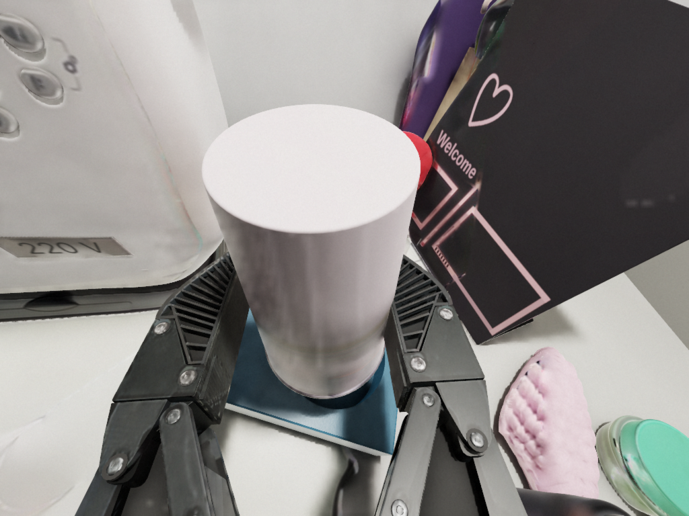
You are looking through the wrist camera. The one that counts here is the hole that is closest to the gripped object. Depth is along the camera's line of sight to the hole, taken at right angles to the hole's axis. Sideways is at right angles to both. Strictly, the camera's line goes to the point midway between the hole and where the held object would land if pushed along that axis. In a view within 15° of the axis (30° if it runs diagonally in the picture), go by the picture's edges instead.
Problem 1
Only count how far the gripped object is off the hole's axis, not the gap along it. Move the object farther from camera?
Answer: Yes
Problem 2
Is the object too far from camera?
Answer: No
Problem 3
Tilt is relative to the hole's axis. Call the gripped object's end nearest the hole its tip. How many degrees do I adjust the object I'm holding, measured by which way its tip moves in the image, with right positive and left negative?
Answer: -11°
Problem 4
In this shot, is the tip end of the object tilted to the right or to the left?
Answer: It's tilted to the right.
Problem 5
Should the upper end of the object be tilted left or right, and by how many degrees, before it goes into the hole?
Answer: Right, 11 degrees
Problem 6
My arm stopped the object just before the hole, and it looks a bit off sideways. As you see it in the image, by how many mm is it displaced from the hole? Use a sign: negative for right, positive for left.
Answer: +12 mm
